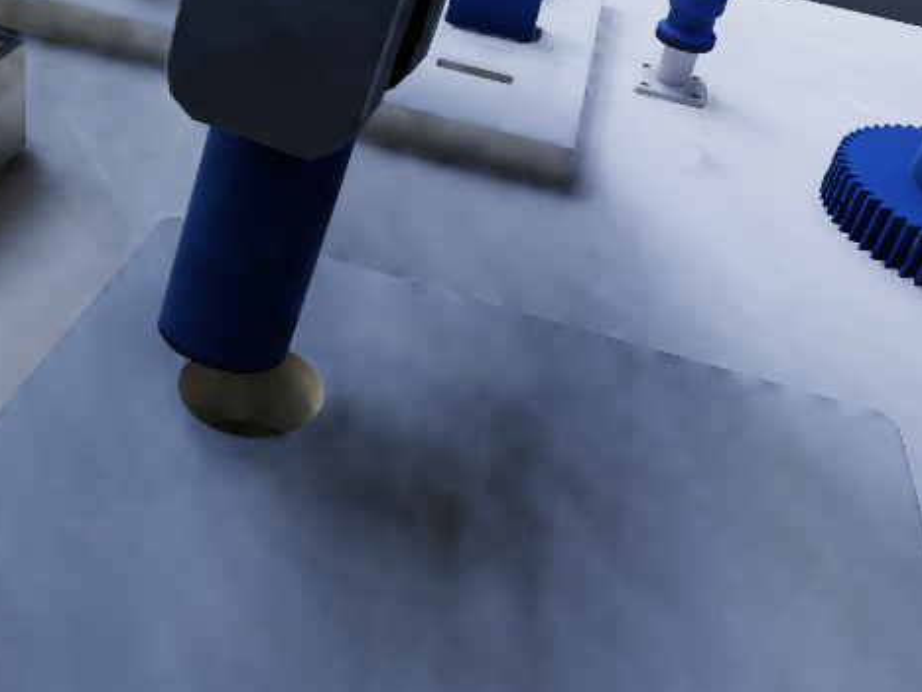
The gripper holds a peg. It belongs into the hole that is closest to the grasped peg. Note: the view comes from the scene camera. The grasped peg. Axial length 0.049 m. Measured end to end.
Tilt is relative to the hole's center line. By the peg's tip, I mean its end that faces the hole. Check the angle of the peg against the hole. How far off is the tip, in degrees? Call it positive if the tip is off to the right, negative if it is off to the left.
-9°
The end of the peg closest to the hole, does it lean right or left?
It leans left.
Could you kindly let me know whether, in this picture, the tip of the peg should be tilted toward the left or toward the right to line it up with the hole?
The tip should be tilted toward the right.
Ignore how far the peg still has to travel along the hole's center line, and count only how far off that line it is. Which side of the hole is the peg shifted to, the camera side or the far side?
The far side, 1.4 mm.
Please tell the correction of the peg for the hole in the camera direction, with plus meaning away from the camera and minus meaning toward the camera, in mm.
-1.4 mm
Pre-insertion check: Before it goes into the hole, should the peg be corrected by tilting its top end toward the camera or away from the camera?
Its top end should be tilted 10° toward the camera.
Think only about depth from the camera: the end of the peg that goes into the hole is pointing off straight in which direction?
Toward the camera
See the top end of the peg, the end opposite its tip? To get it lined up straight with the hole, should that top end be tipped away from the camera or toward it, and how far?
Toward the camera, 10 degrees.
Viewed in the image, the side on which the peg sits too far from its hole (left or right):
Left
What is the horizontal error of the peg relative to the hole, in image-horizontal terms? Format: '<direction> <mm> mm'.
left 4.1 mm
